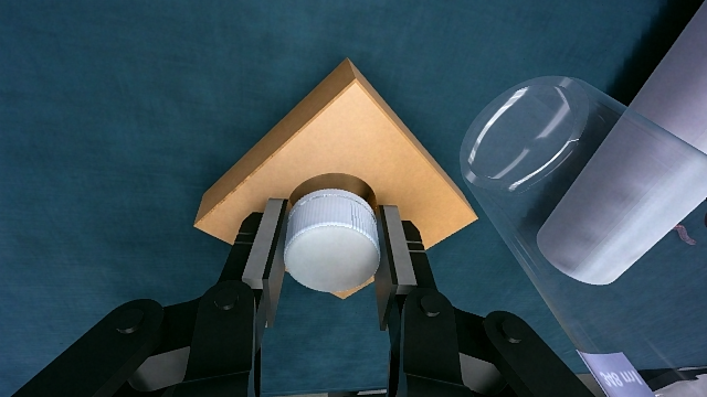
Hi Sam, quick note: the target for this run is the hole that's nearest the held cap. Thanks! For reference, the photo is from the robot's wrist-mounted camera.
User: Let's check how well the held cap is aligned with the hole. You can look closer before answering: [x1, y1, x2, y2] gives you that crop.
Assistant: [210, 110, 390, 290]
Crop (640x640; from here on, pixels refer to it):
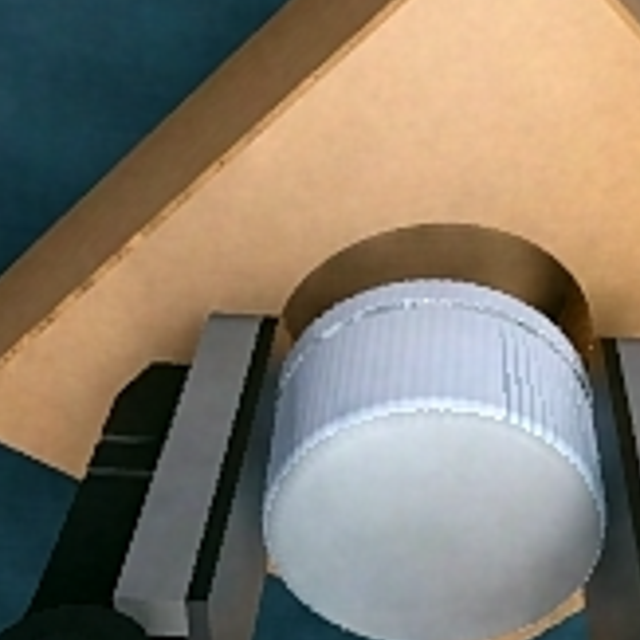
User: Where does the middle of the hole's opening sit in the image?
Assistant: (435, 351)
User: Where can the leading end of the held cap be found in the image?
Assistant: (435, 409)
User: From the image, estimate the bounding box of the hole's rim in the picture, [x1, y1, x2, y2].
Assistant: [273, 223, 591, 457]
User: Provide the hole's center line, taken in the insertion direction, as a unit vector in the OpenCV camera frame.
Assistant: [-0.15, -0.66, 0.74]
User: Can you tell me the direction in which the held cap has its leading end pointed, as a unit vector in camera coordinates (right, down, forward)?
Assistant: [-0.03, -0.56, 0.83]
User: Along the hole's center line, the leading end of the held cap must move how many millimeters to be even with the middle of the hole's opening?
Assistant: 6 mm
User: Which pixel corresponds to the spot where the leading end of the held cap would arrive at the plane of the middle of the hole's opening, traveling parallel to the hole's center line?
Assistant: (429, 366)
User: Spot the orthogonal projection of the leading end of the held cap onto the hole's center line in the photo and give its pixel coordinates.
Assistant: (441, 393)
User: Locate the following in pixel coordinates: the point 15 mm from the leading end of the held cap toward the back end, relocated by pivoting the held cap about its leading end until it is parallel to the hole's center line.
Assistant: (450, 525)
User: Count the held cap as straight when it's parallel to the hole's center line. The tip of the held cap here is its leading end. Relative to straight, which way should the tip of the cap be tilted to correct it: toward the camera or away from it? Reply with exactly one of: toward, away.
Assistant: toward
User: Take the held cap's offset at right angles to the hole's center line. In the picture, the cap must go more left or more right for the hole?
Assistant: More right
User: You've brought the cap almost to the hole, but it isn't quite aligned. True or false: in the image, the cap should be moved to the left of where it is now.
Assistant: False
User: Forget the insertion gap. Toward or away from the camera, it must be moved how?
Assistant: Toward the camera
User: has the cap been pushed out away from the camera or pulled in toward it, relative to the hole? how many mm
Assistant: pushed out away from the camera, 2 mm
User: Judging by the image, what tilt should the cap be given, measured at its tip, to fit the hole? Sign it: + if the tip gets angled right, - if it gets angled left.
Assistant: -6.3°
